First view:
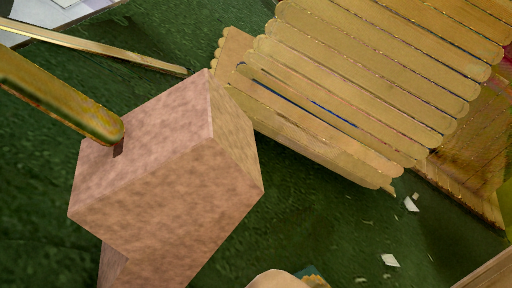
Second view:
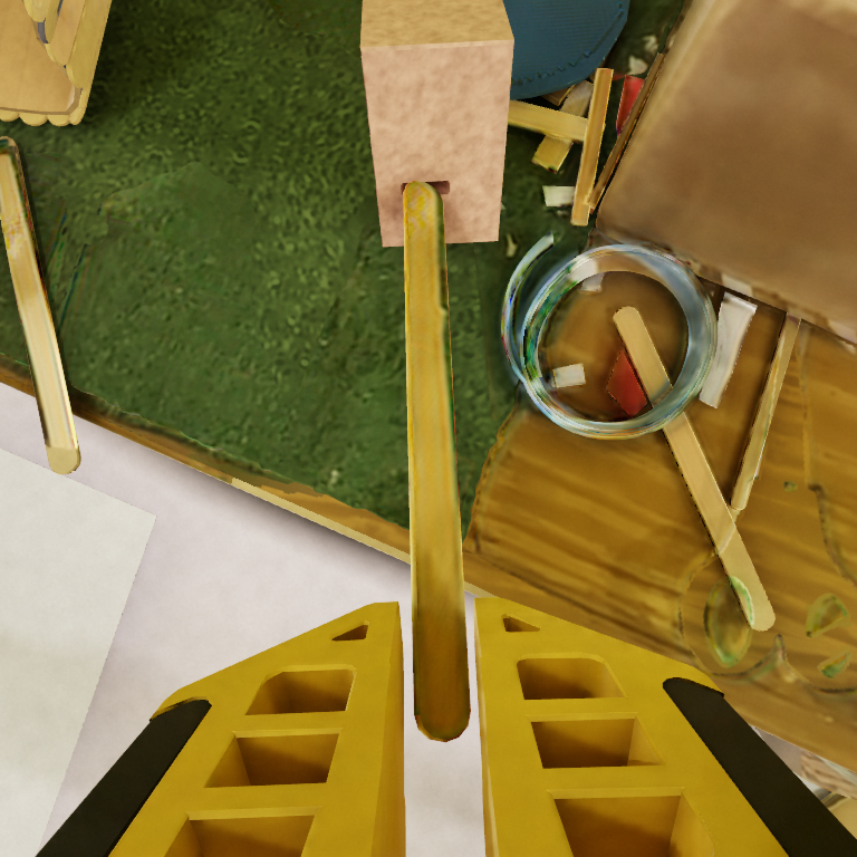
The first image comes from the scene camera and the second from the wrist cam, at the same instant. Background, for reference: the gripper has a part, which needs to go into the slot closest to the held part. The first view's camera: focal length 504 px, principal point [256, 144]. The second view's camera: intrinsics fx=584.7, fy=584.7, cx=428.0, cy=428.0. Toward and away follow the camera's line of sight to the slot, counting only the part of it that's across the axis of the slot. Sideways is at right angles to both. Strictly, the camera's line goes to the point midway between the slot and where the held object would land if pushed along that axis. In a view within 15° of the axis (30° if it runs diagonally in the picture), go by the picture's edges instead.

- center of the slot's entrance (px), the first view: [118, 142]
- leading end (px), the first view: [122, 137]
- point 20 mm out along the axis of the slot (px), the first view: [65, 95]
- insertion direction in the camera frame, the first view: [0.51, 0.59, 0.63]
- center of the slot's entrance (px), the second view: [425, 188]
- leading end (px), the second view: [422, 183]
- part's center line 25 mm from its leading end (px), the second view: [426, 273]
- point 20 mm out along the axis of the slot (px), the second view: [429, 243]
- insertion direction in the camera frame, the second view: [-0.04, -0.82, 0.58]
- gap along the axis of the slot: 0 mm
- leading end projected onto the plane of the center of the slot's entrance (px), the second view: [422, 182]
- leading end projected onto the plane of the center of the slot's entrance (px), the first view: [123, 138]

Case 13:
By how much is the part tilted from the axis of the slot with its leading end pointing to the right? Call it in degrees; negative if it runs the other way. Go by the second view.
1

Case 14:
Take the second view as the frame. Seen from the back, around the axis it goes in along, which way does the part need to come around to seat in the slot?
Counterclockwise

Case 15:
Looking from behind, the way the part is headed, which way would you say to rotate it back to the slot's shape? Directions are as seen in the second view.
Counterclockwise.

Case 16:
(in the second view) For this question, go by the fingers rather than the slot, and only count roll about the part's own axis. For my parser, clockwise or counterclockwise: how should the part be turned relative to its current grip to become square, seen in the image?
counterclockwise

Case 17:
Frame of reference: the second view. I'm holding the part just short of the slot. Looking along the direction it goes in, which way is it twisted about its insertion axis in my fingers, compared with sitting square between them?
Clockwise

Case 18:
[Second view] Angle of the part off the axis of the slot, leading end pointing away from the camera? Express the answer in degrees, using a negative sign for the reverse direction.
-13

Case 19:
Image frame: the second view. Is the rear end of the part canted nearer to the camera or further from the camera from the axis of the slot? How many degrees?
further, 13°

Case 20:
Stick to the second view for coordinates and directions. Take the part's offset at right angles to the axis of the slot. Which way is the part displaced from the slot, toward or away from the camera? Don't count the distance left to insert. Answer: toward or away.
toward

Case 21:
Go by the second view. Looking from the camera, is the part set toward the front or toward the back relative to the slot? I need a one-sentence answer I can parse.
It is set toward the front.

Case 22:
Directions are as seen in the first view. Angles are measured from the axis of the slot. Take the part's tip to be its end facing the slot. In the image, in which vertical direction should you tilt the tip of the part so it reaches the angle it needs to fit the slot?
Down

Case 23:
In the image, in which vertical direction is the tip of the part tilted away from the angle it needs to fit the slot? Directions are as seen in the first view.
Up
